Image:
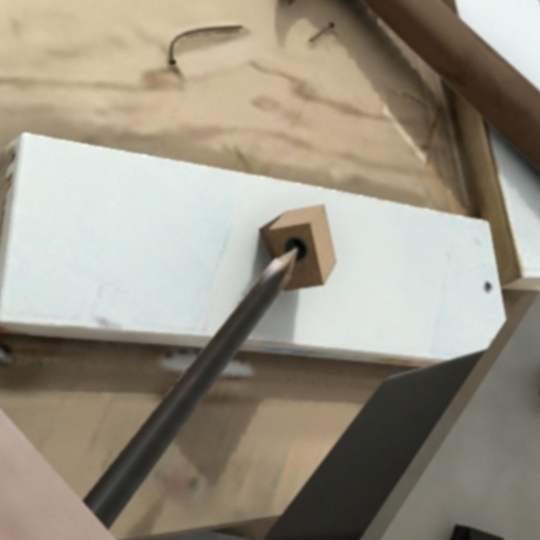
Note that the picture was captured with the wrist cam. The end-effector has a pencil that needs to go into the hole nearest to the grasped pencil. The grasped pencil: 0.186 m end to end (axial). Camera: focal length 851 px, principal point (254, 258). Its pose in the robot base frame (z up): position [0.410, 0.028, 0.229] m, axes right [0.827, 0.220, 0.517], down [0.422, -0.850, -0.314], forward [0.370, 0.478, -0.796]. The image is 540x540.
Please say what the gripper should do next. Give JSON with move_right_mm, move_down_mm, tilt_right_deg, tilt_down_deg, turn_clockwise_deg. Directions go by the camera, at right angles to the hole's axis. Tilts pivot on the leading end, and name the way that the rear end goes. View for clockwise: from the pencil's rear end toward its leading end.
{"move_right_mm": -1.9, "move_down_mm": 2.4, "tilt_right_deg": 8, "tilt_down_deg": -10, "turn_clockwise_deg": 0}
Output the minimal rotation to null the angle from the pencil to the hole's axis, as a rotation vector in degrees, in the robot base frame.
[-12, 5, -3]
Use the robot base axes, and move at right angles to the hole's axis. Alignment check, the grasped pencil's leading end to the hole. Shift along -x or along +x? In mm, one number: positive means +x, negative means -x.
-0.3
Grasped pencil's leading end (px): (296, 249)
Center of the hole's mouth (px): (295, 249)
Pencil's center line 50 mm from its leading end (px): (233, 331)
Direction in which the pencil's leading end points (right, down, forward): [0.36, -0.42, 0.83]
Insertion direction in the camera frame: [0.23, -0.26, 0.94]
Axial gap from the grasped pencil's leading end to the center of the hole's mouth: 8.9 mm
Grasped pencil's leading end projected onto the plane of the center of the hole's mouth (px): (301, 242)
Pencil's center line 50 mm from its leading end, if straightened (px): (258, 301)
